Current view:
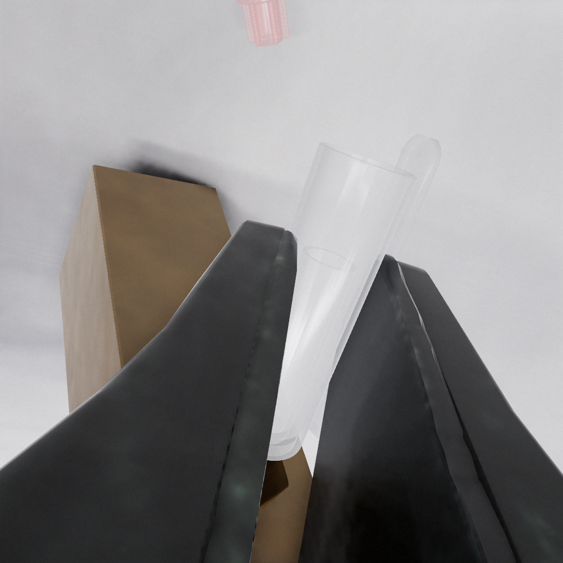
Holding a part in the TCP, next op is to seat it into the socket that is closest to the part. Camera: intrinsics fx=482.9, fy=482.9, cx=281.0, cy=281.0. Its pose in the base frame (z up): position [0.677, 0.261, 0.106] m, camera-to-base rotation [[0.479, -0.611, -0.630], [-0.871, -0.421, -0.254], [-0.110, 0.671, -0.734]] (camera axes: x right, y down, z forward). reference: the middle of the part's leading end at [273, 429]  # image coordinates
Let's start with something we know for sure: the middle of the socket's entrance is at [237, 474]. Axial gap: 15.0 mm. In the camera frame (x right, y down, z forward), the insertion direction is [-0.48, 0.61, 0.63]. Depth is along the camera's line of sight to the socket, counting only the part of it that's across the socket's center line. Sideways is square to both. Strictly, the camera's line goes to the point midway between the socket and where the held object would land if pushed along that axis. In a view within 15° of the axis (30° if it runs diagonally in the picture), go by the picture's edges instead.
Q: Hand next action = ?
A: Tilt the part's tail end 22° down in the image and 12° closer to the camera, pivoting on its leading end. Shift the part 1.6 mm down in the image. Then push it straight in.
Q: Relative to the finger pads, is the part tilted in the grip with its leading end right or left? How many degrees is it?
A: left, 1°
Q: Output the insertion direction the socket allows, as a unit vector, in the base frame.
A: [-1.00, 0.00, 0.00]
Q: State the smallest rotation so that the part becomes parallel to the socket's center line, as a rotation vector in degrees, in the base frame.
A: [0, -22, -11]
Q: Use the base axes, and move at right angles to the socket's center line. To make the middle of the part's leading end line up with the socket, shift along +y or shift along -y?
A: -y
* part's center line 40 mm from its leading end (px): [381, 158]
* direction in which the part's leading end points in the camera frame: [-0.31, 0.88, 0.35]
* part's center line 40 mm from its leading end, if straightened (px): [478, 246]
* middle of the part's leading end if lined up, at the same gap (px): [281, 436]
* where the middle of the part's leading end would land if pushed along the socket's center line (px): [229, 468]
